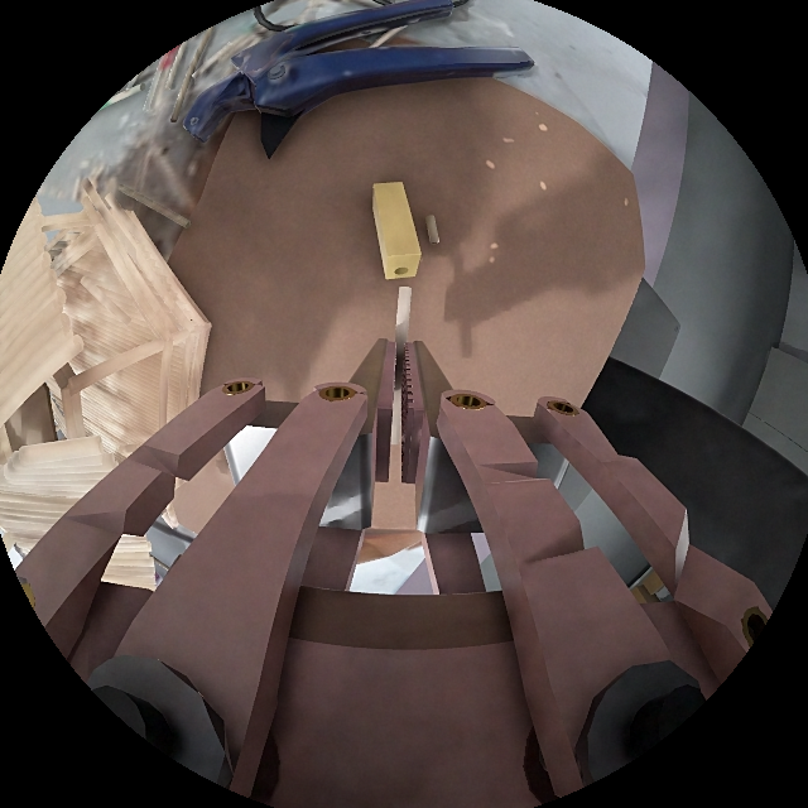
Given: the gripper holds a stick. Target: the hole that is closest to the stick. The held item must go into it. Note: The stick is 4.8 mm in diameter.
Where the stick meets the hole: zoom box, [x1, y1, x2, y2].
[340, 240, 480, 380]
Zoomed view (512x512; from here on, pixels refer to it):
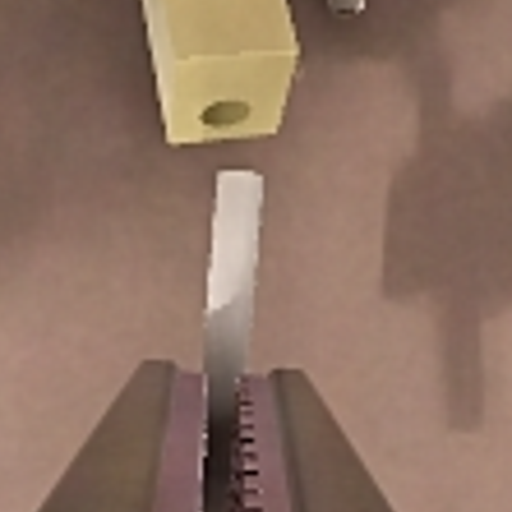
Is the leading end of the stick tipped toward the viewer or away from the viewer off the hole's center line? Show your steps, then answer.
If it were straight, the stick would be seen about 63° from end-on
It's seen about 75° from end-on
Its tail end leans 75 - 63 = 12° away from the viewer, so its leading end points toward the viewer
Answer: toward
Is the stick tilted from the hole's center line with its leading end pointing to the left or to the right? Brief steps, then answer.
Leading end at (240, 176)
30 mm back along its center line: (218, 450)
If it were straight, that would be at (292, 440)
The difference has a component of 76.4 px to the left
At about 9.66 px/mm, that's 76.4 / 9.66 = 7.9 mm
Its tail end leans asin(7.9 / 30) = 15° that way, so its leading end points to the right
Answer: right
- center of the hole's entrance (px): (225, 113)
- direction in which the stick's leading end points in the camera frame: [0.08, -0.99, -0.14]
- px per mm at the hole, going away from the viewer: 4.4
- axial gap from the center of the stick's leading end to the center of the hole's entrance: 8.1 mm
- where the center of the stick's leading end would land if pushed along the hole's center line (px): (227, 114)
